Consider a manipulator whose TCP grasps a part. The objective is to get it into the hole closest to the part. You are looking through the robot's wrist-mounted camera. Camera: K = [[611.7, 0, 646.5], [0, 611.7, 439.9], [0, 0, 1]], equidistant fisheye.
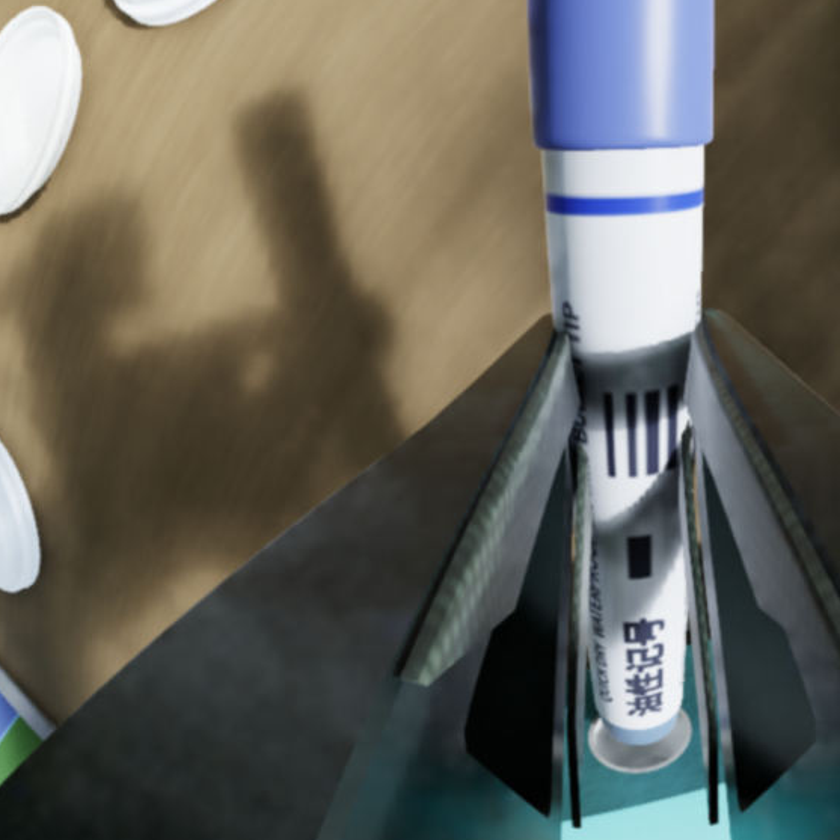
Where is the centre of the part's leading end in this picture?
(639, 718)

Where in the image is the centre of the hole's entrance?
(639, 732)

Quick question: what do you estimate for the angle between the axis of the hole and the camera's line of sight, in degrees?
32

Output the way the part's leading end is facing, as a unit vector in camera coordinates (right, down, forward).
[0.01, 0.85, 0.52]

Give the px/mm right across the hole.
4.9

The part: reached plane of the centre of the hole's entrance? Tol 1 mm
Yes

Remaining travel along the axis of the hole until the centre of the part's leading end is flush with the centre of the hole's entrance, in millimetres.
1 mm

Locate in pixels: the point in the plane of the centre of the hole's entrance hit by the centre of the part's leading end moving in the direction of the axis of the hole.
(639, 720)

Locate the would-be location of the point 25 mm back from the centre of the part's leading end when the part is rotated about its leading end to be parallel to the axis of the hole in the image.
(624, 642)

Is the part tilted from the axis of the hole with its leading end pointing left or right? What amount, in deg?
5 deg left

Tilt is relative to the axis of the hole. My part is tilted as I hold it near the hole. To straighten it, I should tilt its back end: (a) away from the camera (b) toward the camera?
a

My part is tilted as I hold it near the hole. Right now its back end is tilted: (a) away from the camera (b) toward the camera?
b

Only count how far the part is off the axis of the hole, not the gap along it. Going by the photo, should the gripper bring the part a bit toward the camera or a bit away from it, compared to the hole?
A bit toward the camera, 3 mm.

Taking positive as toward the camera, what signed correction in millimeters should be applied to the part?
+3 mm
